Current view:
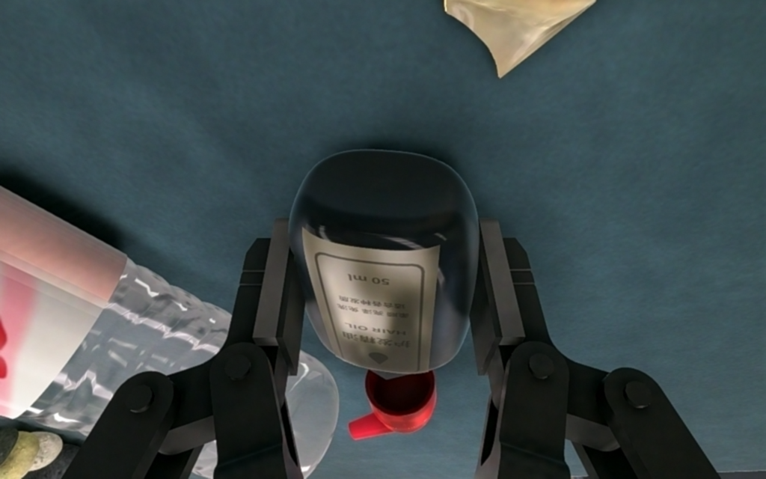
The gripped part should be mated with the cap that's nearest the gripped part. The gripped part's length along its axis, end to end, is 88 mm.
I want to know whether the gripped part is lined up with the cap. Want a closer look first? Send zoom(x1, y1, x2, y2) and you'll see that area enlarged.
zoom(280, 130, 570, 420)
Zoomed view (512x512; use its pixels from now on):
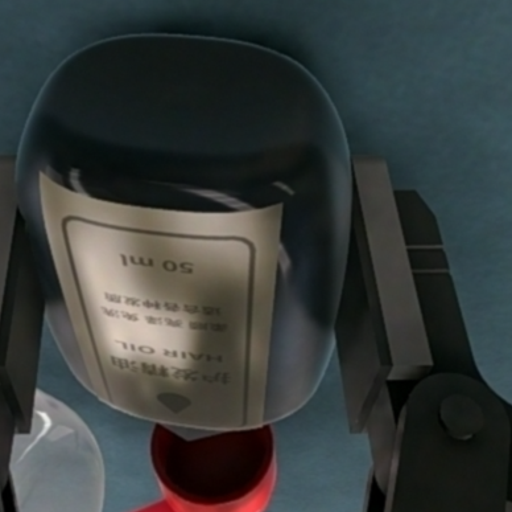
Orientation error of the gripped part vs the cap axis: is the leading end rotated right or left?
left
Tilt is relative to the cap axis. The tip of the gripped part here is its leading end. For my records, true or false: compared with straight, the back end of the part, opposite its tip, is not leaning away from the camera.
True
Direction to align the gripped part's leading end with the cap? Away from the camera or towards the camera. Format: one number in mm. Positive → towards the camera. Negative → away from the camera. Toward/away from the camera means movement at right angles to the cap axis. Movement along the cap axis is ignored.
-1.6
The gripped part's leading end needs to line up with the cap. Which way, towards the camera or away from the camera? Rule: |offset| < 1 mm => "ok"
away
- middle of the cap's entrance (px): [211, 442]
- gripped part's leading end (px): [197, 382]
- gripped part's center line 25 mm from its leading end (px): [194, 328]
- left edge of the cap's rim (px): [157, 455]
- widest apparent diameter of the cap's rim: 110 px
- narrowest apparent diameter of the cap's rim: 104 px
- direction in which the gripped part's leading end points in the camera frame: [0.05, 0.60, 0.80]
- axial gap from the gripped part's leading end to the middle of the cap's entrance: 34.6 mm
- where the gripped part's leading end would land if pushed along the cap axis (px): [212, 448]
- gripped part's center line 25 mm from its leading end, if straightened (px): [184, 321]
